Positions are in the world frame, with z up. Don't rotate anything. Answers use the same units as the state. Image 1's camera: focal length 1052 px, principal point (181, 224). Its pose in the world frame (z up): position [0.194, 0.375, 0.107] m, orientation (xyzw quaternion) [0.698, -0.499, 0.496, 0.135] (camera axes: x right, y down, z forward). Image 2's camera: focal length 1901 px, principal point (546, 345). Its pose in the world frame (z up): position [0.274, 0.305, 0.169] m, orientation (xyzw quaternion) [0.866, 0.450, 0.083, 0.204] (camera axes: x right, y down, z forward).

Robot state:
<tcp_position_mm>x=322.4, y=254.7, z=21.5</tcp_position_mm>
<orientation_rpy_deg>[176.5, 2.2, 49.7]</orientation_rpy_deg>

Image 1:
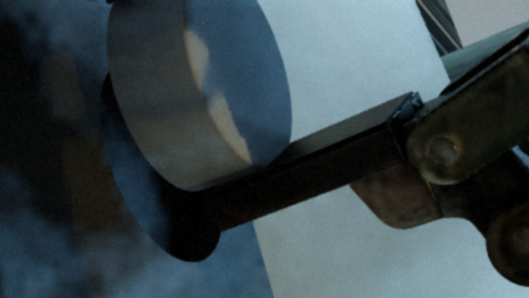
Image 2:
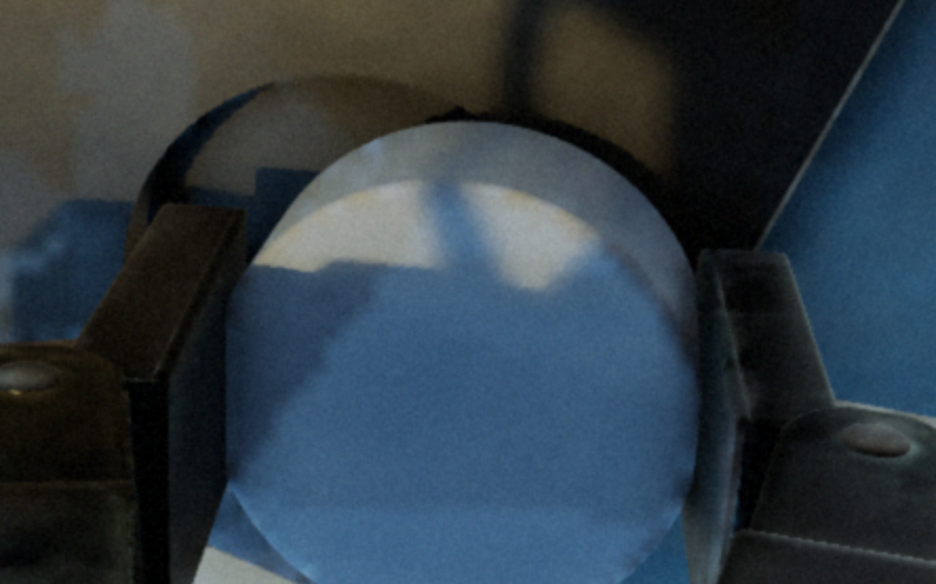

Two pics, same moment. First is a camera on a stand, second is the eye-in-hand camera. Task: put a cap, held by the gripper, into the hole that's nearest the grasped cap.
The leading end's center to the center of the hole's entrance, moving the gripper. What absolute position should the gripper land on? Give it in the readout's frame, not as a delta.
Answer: x=314.4, y=245.8, z=14.7
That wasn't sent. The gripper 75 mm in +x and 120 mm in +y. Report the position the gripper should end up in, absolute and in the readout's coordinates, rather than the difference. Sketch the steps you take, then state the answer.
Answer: Now at x=322.4, y=254.7, z=21.5
Move by x=75.0, y=120.0, z=0.0
x: 322.4 + 75.0 = 397.4
y: 254.7 + 120.0 = 374.7
z: 21.5 + 0.0 = 21.5
Final answer: x=397.4, y=374.7, z=21.5
